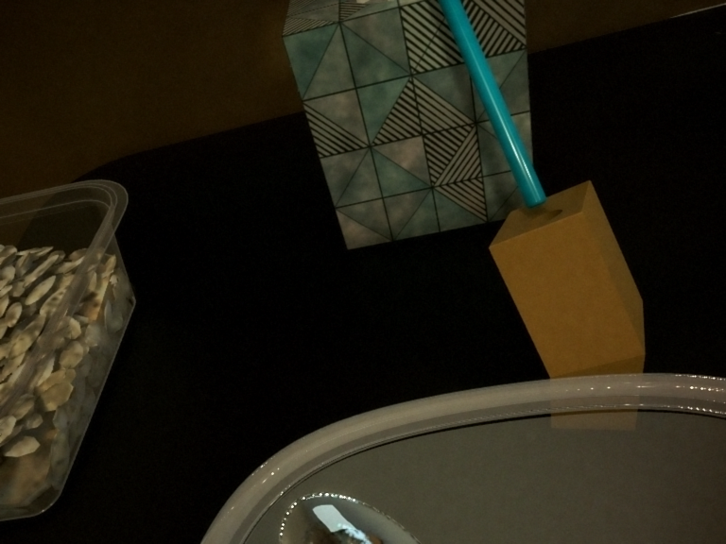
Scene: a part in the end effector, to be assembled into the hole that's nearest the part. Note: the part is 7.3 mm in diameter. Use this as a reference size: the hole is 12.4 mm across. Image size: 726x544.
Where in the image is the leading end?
(537, 205)

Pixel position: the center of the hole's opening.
(545, 217)

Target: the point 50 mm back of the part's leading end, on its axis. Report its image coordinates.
(483, 80)

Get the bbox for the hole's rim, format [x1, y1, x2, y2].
[528, 209, 562, 225]

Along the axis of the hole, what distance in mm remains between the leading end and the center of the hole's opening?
4.2 mm

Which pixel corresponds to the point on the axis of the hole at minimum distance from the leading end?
(540, 206)

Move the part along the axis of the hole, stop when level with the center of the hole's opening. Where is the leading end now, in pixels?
(542, 216)

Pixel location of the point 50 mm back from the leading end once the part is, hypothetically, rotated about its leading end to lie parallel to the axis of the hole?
(478, 74)

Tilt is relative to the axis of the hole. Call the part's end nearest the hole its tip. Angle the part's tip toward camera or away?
away

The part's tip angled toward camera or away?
toward

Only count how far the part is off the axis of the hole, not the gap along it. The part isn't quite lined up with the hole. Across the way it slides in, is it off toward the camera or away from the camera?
away

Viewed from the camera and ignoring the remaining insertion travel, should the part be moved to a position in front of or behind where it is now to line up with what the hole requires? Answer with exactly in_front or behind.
in_front

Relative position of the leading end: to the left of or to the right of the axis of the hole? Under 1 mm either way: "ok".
ok

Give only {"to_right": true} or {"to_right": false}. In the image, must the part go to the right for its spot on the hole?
{"to_right": true}
